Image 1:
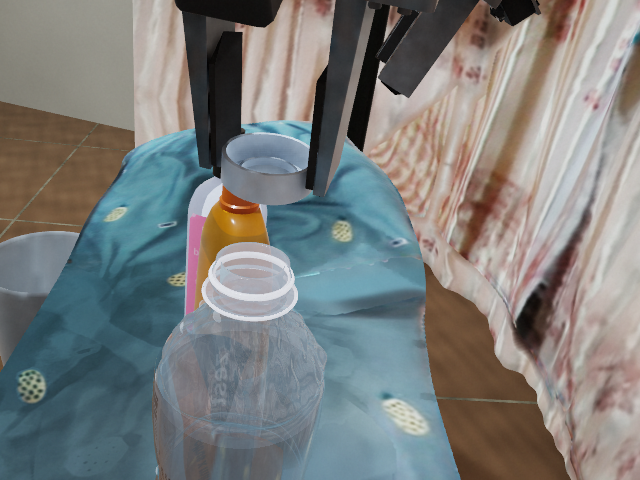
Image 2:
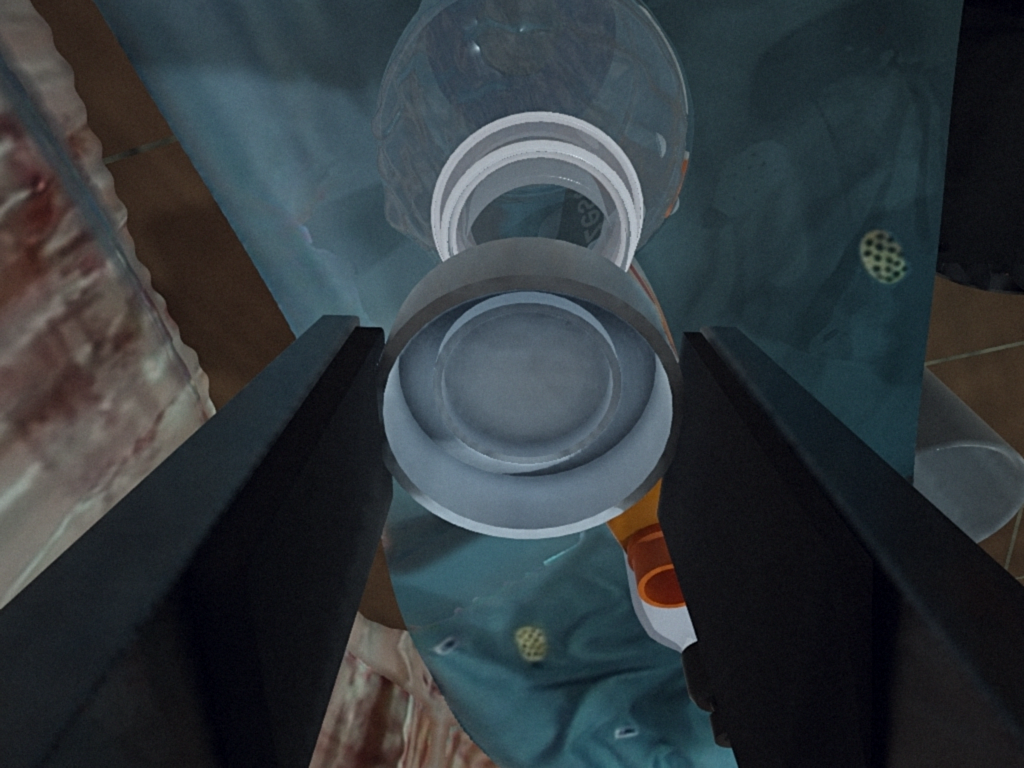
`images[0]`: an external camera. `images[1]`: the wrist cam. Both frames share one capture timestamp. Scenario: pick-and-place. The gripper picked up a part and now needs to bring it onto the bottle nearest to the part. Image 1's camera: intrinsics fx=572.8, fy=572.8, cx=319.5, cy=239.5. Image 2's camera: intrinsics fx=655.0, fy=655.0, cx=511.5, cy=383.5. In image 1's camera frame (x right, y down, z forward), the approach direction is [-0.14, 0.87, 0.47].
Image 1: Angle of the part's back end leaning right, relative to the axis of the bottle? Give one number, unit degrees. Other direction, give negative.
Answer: 0
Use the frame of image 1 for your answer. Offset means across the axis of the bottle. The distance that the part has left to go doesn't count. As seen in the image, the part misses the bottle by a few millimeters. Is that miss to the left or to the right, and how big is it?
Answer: To the right, 2.4 mm
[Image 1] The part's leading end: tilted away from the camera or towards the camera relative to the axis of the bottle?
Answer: Away
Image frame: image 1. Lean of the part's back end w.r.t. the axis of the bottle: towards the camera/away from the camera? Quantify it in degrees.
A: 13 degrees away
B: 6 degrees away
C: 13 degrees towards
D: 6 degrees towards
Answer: D
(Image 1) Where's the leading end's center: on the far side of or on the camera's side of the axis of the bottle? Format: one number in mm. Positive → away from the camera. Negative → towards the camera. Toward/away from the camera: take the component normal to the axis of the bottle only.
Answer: -3.3
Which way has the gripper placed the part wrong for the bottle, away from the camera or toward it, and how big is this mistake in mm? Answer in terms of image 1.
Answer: Toward the camera, 3.3 mm.
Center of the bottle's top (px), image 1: (253, 260)
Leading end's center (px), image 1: (267, 182)
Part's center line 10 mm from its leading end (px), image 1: (269, 158)
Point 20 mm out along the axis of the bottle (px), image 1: (257, 216)
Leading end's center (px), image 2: (526, 368)
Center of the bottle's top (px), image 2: (540, 257)
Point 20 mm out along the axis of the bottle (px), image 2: (545, 318)
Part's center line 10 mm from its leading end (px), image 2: (527, 412)
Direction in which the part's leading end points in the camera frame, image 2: [0.01, -0.51, 0.86]
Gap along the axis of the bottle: 36.2 mm
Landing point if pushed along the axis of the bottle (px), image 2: (521, 243)
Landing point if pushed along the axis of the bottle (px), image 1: (258, 265)
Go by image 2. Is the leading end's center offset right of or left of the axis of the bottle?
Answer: Left
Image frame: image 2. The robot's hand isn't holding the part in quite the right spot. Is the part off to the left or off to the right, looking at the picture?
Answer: It's off to the left.
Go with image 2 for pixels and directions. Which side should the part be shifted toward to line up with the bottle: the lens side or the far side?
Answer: the far side
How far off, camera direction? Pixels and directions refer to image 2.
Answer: 2.8 mm too close to the camera.
